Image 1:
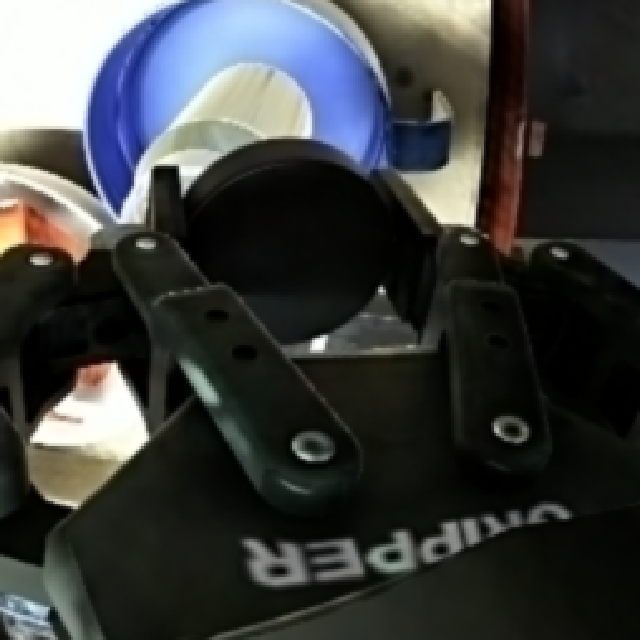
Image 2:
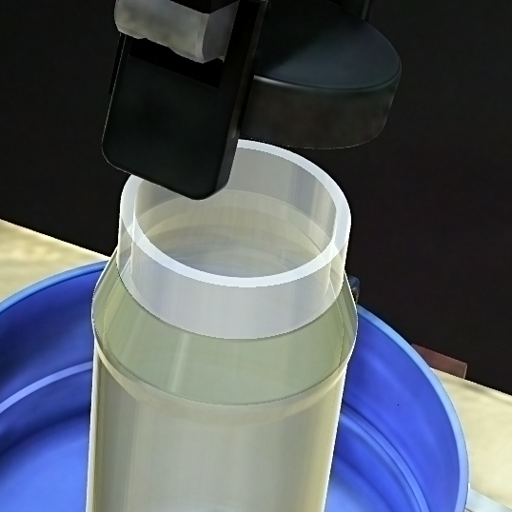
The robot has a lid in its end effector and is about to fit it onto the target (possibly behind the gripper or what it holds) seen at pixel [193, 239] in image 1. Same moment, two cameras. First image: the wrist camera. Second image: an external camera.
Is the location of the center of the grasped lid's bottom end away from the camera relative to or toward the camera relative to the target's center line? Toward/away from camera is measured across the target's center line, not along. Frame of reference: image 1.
toward
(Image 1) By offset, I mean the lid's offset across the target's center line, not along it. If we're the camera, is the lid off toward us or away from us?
toward us
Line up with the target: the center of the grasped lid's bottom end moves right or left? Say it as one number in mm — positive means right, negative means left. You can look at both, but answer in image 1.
-19.2
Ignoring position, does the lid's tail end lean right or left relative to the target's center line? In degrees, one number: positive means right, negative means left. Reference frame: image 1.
17.3
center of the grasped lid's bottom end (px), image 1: (279, 235)
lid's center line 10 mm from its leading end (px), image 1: (286, 259)
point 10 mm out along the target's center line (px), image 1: (183, 257)
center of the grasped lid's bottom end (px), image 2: (252, 82)
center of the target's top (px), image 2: (236, 210)
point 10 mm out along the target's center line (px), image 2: (241, 165)
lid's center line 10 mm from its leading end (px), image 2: (267, 32)
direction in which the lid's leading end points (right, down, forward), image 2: [-0.30, 0.85, 0.44]
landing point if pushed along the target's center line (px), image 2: (247, 125)
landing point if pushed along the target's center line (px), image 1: (284, 217)
